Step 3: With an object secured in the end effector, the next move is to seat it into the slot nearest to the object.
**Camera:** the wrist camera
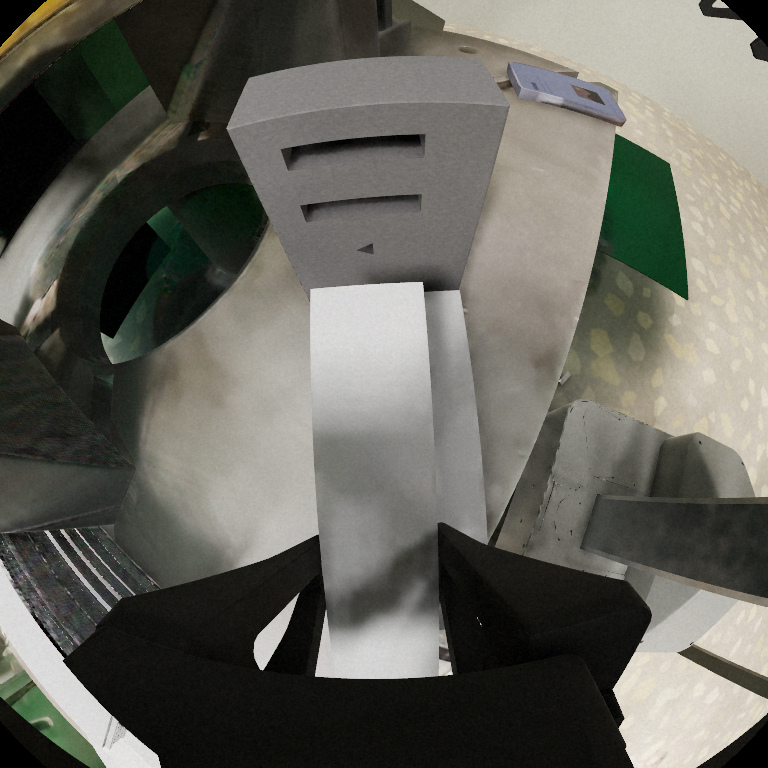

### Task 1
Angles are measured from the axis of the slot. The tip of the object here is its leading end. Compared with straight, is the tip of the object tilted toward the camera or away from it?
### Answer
The tip is tilted 7° toward the camera.
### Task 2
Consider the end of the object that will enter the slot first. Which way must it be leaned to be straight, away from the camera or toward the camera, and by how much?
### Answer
Away from the camera, 7°
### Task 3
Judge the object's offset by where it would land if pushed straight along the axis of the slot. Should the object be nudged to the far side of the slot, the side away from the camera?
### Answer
No
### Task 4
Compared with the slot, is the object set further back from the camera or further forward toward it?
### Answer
Further back
